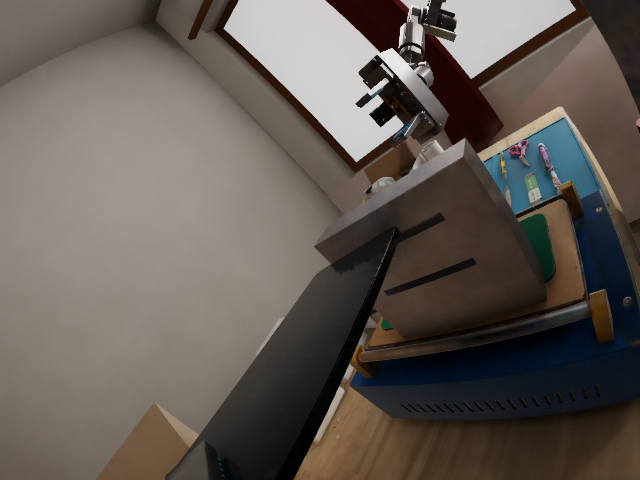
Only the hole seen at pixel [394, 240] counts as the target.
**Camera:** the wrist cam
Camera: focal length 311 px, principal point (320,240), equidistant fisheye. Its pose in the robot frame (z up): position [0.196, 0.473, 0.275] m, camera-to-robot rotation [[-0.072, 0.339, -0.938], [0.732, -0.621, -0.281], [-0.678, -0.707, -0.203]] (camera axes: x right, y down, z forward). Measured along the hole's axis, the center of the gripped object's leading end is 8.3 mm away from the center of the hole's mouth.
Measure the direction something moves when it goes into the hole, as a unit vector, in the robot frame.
[-0.86, 0.50, 0.00]
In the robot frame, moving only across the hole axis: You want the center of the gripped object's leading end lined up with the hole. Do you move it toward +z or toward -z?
-z
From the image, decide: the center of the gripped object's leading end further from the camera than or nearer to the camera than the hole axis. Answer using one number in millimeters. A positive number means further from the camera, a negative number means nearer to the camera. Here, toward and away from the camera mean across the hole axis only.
17
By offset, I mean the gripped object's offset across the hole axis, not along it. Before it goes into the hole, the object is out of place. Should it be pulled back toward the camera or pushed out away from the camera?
Pulled back
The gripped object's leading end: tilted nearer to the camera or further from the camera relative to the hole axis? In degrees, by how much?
11° further
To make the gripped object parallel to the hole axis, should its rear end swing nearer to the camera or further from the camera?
Further
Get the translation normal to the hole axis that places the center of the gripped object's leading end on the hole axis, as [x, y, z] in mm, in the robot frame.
[12.2, 20.8, -8.0]
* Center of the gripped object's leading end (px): (355,252)
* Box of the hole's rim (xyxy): [351, 212, 445, 262]
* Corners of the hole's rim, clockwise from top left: (351,256), (440,212), (445,220), (356,262)
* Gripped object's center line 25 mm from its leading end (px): (343,274)
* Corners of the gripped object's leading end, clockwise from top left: (318,271), (394,224), (399,230), (323,276)
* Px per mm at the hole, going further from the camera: 1.2
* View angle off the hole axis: 41°
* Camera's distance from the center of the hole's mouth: 19.7 cm
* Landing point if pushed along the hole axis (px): (360,245)
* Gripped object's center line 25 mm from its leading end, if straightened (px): (340,279)
